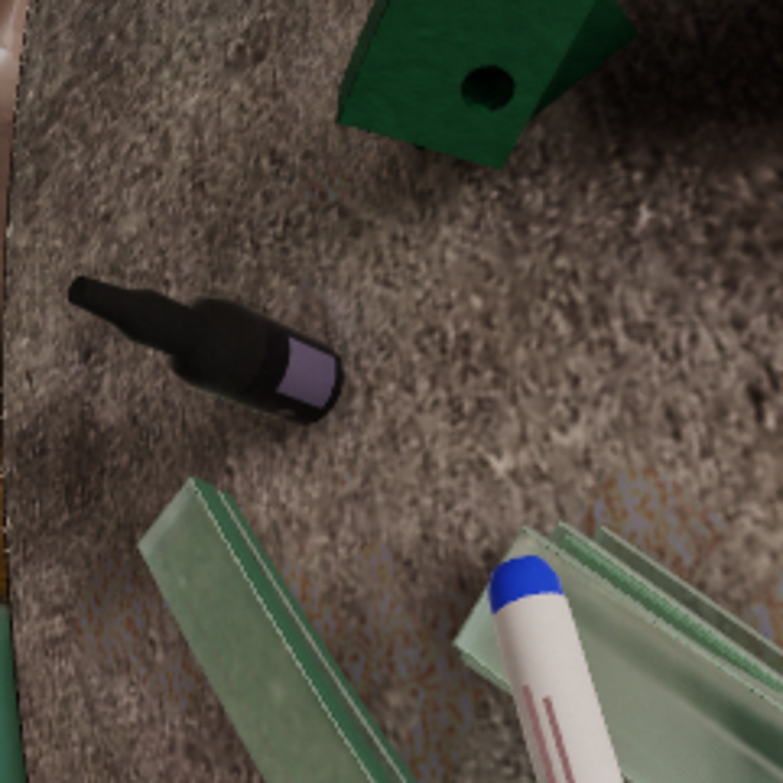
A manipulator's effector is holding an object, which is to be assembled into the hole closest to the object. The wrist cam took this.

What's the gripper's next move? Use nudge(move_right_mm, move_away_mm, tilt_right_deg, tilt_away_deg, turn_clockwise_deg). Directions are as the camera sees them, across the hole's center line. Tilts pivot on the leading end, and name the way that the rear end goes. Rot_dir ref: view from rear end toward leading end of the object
nudge(6.3, 3.6, -8, -9, 0)
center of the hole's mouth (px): (487, 89)
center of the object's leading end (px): (515, 559)
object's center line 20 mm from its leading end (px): (550, 681)
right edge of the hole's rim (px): (515, 86)
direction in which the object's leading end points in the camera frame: [-0.28, -0.86, 0.42]
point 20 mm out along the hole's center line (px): (493, 131)
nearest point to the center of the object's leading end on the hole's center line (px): (558, 567)
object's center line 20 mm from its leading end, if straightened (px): (530, 677)
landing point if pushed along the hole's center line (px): (460, 80)
